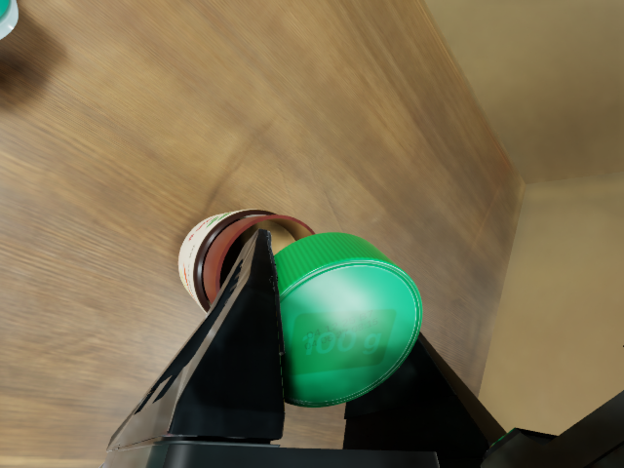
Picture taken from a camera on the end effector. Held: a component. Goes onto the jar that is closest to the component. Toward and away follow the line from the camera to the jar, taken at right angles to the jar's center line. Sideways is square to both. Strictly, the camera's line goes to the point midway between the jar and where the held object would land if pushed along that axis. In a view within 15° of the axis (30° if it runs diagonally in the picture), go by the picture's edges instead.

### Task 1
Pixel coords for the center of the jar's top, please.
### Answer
[279, 276]
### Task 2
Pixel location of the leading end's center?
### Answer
[324, 302]
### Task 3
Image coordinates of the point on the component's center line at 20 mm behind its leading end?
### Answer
[340, 333]
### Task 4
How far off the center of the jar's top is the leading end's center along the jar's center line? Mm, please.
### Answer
19 mm
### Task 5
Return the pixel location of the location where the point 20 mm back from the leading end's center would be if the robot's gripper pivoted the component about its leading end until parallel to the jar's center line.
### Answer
[355, 315]
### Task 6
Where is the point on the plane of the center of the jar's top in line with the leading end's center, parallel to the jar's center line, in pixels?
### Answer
[301, 294]
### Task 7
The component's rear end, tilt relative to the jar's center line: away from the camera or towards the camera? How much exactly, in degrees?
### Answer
towards, 8.5 degrees
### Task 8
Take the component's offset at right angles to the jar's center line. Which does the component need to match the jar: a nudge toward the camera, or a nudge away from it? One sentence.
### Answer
It needs a nudge toward the camera.
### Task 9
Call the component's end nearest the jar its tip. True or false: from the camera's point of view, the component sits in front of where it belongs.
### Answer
False
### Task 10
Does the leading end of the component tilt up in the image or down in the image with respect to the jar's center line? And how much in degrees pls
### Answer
up, 24.2 degrees
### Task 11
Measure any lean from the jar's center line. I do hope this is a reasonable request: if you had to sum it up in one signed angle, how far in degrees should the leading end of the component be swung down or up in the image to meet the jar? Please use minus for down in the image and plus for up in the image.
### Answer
-24.2°
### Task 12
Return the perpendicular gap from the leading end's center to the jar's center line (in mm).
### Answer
16 mm
